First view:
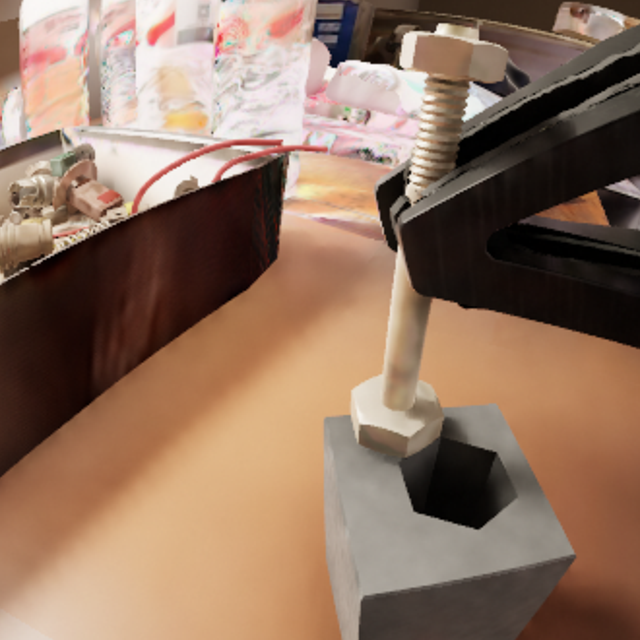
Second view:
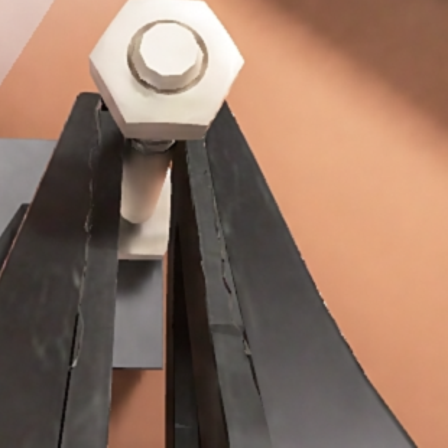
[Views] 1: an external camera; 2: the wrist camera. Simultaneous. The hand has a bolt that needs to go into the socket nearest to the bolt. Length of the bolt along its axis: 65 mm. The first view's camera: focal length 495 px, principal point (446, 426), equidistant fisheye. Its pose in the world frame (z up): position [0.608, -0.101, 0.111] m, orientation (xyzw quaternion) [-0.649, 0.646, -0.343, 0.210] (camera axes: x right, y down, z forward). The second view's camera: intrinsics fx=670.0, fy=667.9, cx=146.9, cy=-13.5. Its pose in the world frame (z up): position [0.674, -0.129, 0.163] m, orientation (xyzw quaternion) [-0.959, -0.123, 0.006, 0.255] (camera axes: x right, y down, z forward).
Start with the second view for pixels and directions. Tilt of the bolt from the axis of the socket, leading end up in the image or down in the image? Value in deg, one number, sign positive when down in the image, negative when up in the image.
0
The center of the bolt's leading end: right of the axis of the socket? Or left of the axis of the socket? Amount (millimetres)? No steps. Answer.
right, 13.7 mm
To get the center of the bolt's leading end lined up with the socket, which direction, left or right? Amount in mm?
left, 13.7 mm
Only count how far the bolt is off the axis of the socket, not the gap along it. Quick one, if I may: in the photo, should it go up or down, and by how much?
Down, 7.9 mm
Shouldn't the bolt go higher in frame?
No
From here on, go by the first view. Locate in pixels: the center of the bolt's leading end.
(394, 426)
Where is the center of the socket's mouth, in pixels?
(458, 480)
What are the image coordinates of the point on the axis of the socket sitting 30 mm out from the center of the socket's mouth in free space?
(502, 330)
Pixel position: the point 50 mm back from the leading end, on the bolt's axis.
(437, 141)
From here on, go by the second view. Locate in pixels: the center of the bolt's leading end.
(135, 212)
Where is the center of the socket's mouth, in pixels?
(48, 263)
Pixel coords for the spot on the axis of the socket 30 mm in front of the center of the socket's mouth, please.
(29, 231)
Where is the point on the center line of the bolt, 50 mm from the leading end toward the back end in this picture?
(156, 112)
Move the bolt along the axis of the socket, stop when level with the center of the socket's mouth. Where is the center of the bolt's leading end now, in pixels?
(135, 212)
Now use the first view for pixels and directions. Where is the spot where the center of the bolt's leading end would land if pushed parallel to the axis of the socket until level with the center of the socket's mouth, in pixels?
(393, 427)
